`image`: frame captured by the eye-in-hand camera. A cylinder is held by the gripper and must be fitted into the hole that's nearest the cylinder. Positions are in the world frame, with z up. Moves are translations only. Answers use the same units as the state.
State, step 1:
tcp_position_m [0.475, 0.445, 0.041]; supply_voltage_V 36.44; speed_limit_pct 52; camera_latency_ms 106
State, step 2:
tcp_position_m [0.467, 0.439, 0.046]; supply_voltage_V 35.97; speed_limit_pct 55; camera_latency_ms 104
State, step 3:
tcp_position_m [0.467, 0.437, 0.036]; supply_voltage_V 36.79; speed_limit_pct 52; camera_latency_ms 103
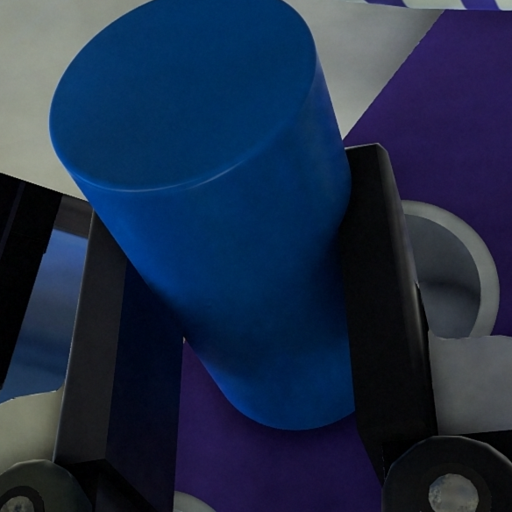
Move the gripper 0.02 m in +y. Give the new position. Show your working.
Now at [0.467, 0.437, 0.036]
Move by [0.000, 0.020, 0.000]
x: 0.467 + 0.000 = 0.467
y: 0.437 + 0.020 = 0.457
z: 0.036 + 0.000 = 0.036
So: [0.467, 0.457, 0.036]
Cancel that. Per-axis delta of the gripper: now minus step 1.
[-0.008, -0.008, -0.005]
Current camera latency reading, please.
103 ms
